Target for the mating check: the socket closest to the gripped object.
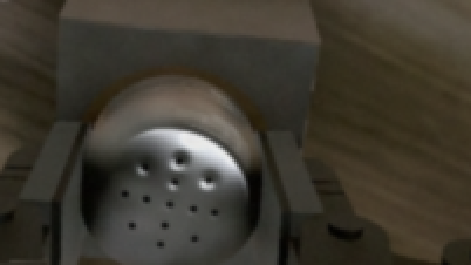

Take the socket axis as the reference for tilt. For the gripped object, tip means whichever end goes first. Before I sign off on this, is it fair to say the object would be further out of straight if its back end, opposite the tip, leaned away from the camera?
No
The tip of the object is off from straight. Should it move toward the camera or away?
toward
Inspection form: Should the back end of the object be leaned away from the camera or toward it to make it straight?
The back end should be leaned 9.7° away from the camera.
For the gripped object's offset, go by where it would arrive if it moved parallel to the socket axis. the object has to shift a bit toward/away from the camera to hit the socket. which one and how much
away, 3.7 mm
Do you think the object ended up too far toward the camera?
Yes
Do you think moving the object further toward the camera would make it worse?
Yes
